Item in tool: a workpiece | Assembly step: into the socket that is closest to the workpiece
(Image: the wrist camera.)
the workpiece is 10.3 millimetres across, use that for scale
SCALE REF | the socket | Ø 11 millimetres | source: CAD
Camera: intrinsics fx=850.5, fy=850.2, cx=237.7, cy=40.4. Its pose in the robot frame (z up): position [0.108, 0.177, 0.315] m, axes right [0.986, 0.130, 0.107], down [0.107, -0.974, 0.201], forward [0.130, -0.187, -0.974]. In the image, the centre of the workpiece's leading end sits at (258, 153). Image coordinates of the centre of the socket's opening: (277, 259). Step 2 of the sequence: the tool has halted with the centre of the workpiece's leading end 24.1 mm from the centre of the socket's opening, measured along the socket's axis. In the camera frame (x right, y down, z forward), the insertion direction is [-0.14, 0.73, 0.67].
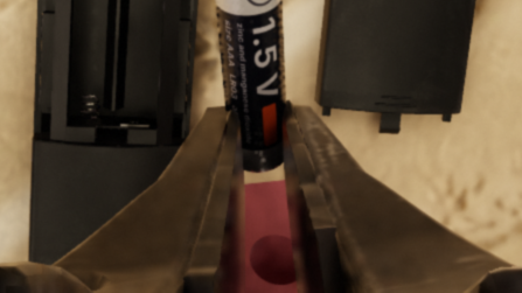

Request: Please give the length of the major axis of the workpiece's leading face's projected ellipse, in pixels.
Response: 58 px
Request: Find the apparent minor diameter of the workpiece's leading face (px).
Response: 40 px
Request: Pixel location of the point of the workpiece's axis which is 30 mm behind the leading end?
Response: (249, 12)
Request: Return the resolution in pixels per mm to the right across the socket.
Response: 5.3
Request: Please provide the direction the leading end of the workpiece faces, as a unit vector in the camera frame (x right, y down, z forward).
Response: [0.06, 0.81, 0.58]
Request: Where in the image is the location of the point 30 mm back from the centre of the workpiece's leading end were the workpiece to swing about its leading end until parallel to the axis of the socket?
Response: (289, 28)
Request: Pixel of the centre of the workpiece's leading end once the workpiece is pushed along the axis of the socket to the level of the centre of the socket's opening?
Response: (239, 232)
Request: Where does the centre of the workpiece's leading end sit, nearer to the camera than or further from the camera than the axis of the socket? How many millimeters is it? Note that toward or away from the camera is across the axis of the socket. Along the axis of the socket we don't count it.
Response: further, 3.6 mm
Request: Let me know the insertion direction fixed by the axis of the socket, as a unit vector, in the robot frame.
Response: [0.03, -0.85, -0.52]
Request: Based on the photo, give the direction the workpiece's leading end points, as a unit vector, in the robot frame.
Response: [0.22, -0.89, -0.40]
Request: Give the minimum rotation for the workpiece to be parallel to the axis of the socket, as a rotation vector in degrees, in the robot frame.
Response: [7, 6, -10]
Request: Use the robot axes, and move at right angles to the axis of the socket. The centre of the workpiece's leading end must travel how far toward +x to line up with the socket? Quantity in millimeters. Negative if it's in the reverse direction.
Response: 7.2
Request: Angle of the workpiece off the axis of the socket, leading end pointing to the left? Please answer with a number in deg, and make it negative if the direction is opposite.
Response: -12.9
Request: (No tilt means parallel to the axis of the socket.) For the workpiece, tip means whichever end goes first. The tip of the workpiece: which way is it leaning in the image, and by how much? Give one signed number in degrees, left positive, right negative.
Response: -12.9°
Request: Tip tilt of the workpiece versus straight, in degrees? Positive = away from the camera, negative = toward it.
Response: -4.2°
